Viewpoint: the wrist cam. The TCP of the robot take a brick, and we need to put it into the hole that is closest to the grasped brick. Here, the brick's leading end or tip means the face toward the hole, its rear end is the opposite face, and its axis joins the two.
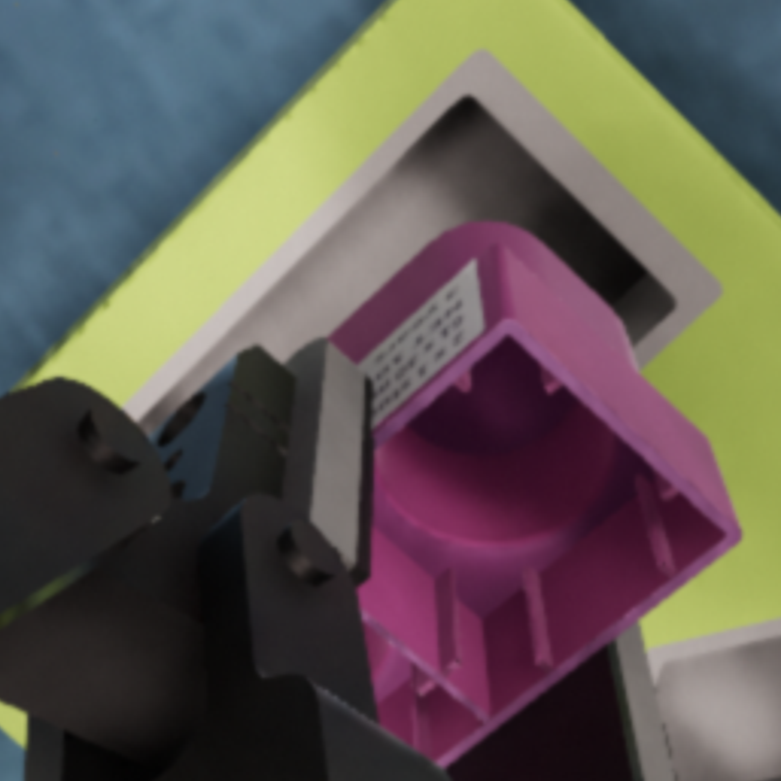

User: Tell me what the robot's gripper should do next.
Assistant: Tilt the brick's rear end 11° toward the viewer, pivoting on its leading end. Then push it straight in.
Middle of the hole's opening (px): [377, 388]
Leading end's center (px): [381, 444]
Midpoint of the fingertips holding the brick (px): [408, 566]
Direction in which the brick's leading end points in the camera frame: [0.07, -0.43, 0.90]
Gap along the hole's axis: 22.5 mm
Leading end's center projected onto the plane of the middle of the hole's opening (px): [381, 391]
